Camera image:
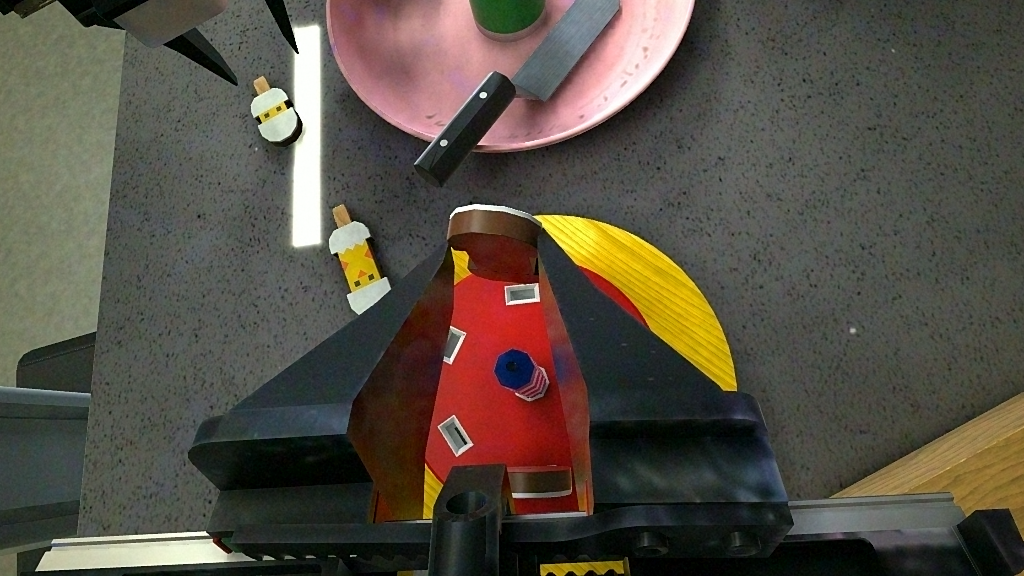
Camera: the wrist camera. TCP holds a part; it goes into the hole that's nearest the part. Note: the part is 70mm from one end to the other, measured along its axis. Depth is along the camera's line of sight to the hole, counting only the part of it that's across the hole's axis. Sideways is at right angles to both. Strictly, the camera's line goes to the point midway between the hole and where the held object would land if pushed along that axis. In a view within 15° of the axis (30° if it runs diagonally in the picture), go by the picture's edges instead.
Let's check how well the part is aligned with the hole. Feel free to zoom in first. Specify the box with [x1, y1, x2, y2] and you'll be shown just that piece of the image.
[470, 230, 570, 330]
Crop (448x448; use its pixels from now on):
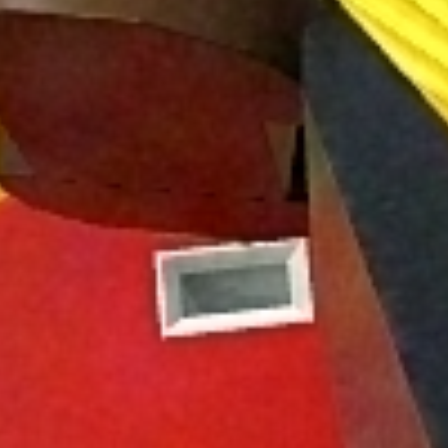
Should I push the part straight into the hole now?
No. Twist the part 12° counterclockwise, as seen from its top. Then guide it straight in.
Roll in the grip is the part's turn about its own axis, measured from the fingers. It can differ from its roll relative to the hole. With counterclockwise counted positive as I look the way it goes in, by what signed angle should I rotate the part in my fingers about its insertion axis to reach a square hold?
10°
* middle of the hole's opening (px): x=233, y=286
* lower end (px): x=209, y=233
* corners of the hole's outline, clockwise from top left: x=167, y=262, x=294, y=248, x=300, y=310, x=172, y=324
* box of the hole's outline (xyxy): [167, 248, 300, 324]
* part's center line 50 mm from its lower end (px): x=128, y=55
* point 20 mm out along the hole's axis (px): x=207, y=229
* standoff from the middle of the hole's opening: 17.6 mm
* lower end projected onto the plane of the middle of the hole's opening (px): x=231, y=283
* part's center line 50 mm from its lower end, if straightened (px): x=120, y=36
